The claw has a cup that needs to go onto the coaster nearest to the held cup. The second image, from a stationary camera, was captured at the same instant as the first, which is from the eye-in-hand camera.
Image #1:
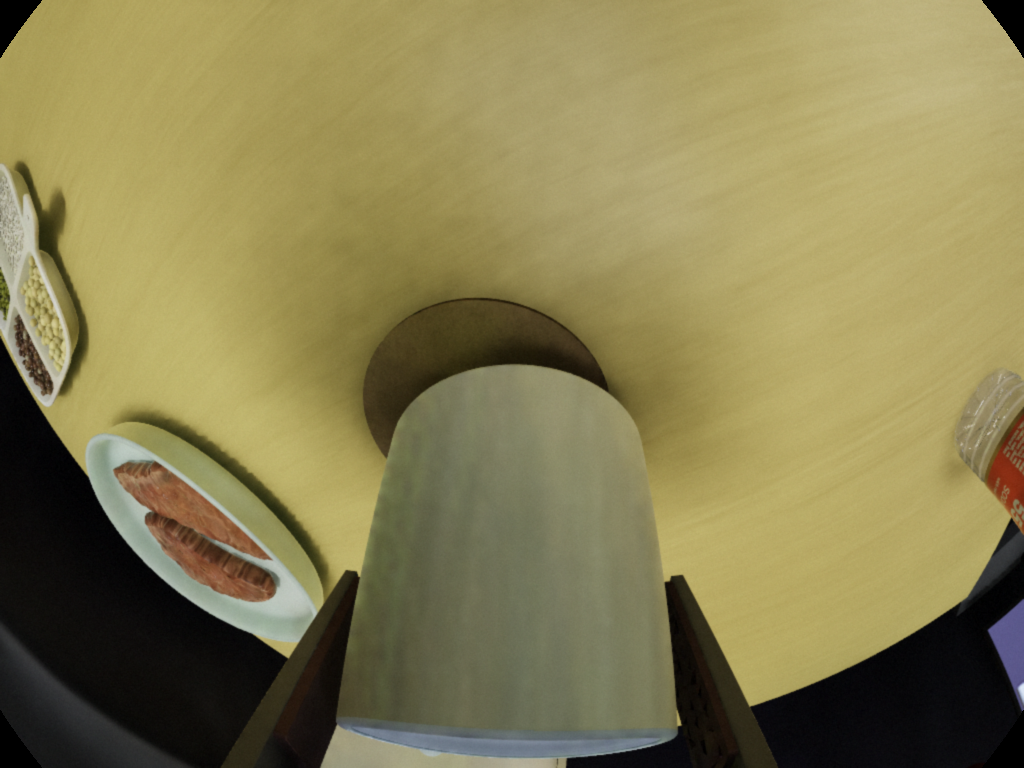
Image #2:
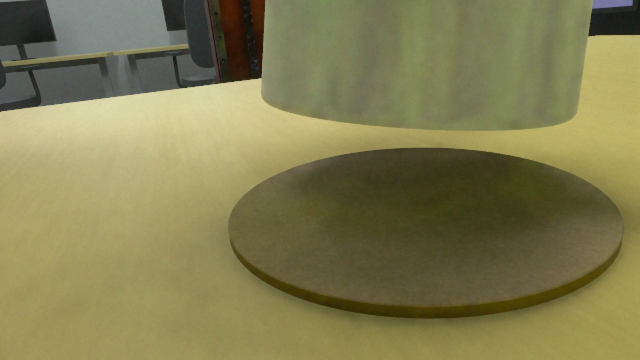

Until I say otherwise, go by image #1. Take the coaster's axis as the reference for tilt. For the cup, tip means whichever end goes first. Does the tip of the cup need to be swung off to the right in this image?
Yes.
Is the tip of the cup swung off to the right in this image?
No.
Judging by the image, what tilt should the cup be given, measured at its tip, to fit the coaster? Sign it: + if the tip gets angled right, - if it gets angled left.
4.1°
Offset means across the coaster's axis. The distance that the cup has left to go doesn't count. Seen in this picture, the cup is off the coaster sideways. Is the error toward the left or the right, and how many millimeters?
Toward the right, 15 mm
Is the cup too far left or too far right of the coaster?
right
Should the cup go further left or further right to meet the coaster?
left
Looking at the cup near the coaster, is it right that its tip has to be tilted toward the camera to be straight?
No
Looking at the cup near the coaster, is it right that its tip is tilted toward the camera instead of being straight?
Yes
